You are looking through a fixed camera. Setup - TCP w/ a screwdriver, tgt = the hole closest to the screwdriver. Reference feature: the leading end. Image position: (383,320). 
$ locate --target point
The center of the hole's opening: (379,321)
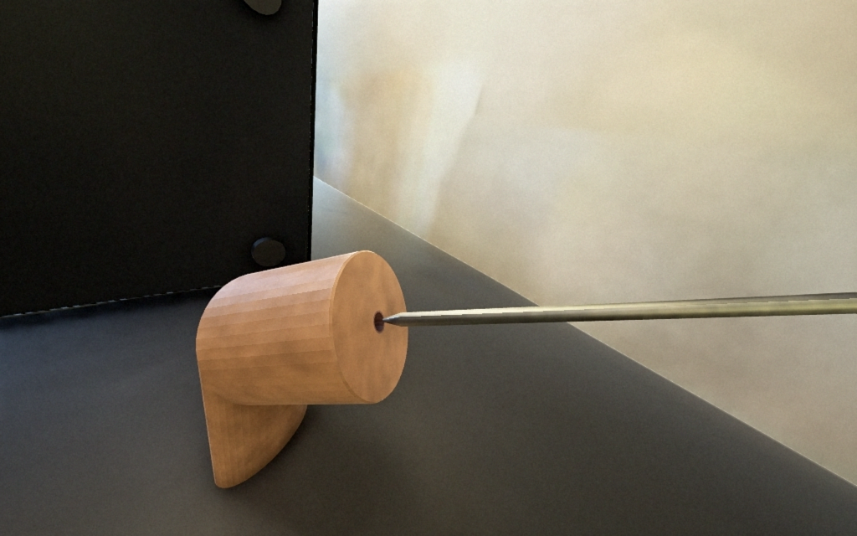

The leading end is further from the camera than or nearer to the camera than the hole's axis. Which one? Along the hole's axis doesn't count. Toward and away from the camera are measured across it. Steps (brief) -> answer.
Leading end at (383,320), hole at (379,321)
Gap along the axis ≈ 0.5 mm
Pushed straight in, it lands at (381,320)
Its miss has a component of 2.8 px further from the camera
Scale that way ≈ 1.63 px/mm
Offset = 2.8 / 1.63 = 1.7 mm
So: further
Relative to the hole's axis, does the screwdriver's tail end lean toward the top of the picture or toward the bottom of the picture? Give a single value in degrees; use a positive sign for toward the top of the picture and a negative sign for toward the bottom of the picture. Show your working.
Leading end at (383,320)
50 mm back along its center line: (565,313)
If it were straight, that would be at (563,299)
The difference has a component of 14.0 px toward the bottom of the picture
At about 4.14 px/mm, that's 14.0 / 4.14 = 3.4 mm
Its tail end leans asin(3.4 / 50) = 4° that way, so its leading end points toward the top of the picture
So: -4
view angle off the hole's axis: 61°
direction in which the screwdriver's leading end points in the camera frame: [-0.95, 0.09, 0.31]
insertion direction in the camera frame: [-0.94, 0.16, 0.30]
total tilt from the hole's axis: 4°
